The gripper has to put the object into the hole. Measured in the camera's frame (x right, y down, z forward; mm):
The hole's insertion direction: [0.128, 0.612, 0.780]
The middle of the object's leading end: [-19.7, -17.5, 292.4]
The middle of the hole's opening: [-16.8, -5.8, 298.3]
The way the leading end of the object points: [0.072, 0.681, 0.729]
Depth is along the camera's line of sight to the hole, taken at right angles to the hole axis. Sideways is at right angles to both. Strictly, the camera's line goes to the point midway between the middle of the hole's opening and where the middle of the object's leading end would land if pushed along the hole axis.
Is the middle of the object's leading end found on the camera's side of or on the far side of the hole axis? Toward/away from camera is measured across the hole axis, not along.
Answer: far side
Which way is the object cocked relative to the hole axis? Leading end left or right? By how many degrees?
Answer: left, 4 degrees
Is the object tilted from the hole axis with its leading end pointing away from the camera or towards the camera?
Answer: towards
